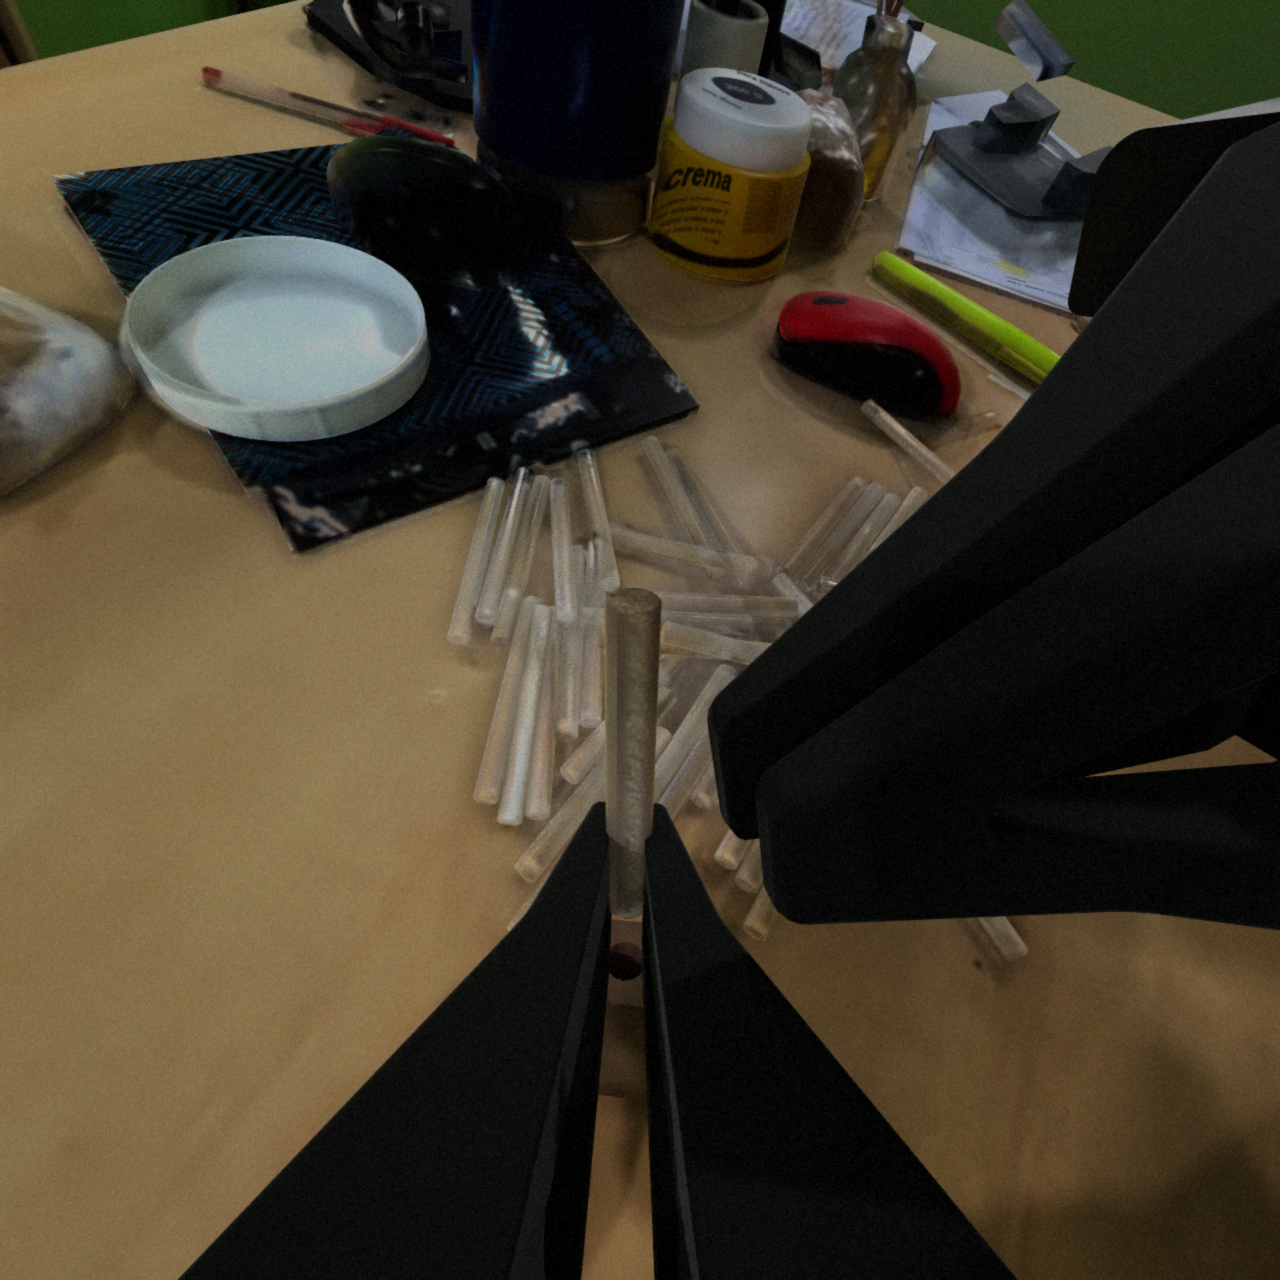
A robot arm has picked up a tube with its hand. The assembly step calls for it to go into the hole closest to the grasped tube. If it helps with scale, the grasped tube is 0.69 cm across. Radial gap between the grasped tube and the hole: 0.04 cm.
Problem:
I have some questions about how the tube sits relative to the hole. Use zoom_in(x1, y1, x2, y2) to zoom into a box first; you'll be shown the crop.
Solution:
zoom_in(420, 750, 810, 1140)
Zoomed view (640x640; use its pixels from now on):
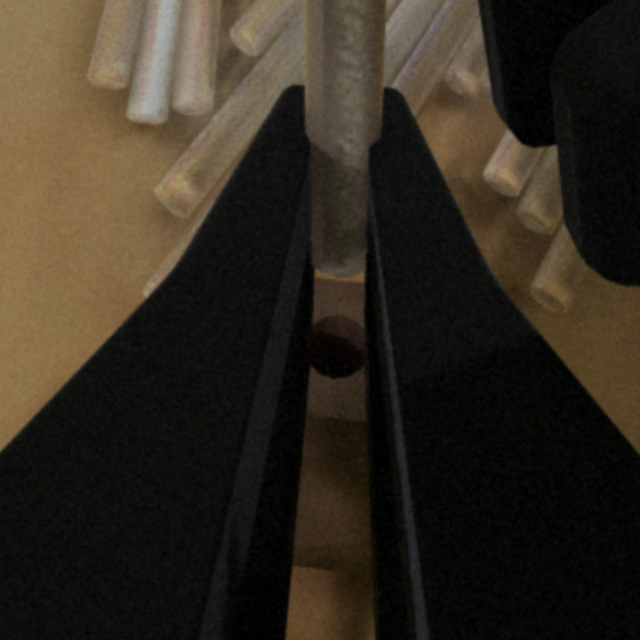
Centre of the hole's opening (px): (337,346)
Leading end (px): (341,250)
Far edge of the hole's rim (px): (338,314)
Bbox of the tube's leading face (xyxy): [306, 221, 376, 280]
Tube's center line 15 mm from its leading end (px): (343,137)
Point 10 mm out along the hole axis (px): (338,294)
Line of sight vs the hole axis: 31°
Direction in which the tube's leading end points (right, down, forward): [-0.02, 0.87, 0.49]
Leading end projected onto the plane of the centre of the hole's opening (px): (336,397)

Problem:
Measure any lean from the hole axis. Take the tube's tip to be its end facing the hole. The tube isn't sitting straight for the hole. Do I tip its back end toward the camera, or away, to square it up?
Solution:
Toward

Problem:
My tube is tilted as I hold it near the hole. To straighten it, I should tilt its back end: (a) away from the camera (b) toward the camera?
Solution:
b

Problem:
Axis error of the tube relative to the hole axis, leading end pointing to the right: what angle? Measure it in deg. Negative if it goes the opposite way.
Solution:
+1

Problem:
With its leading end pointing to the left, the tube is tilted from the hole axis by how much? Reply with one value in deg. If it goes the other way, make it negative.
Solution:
-1

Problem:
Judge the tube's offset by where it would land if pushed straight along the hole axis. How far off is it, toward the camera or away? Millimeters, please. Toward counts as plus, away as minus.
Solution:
+5.9 mm
